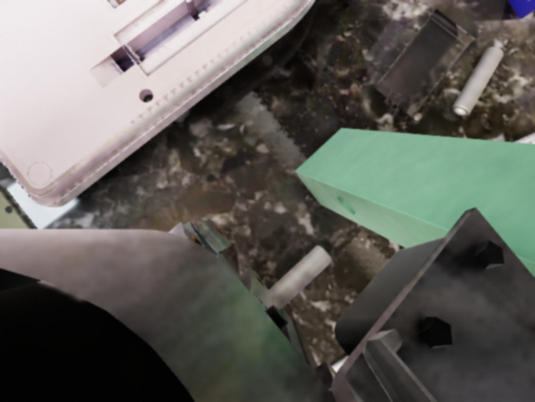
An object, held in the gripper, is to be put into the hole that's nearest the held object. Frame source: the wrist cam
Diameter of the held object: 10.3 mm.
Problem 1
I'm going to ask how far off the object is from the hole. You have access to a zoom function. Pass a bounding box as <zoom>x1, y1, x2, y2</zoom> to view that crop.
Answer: <zoom>260, 170, 430, 340</zoom>
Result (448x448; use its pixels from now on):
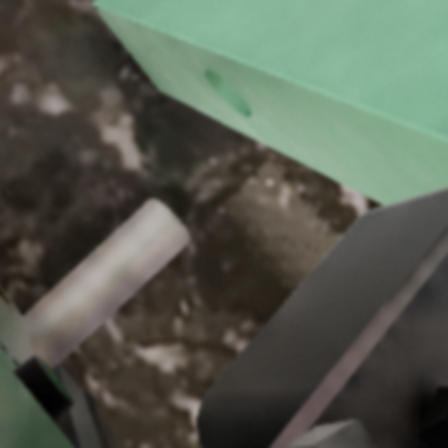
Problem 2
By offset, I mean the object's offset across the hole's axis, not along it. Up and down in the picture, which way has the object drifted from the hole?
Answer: Down
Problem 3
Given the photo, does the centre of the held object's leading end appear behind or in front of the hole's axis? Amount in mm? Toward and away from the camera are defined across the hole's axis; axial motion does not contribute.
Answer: 10 mm behind
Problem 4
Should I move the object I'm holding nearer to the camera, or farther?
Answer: I should move it nearer.
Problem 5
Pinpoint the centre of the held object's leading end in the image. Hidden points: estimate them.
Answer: (173, 217)
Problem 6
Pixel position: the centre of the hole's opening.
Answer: (227, 93)
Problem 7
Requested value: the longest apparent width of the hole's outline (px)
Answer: 65
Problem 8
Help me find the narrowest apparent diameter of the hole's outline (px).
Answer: 15
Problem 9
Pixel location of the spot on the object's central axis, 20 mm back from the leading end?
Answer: (91, 292)
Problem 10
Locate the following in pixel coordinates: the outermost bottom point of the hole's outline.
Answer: (251, 116)
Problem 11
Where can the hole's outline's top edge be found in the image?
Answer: (204, 70)
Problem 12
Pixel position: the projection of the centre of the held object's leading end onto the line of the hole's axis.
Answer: (141, 175)
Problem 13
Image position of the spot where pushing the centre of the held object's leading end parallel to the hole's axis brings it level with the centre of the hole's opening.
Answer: (255, 138)
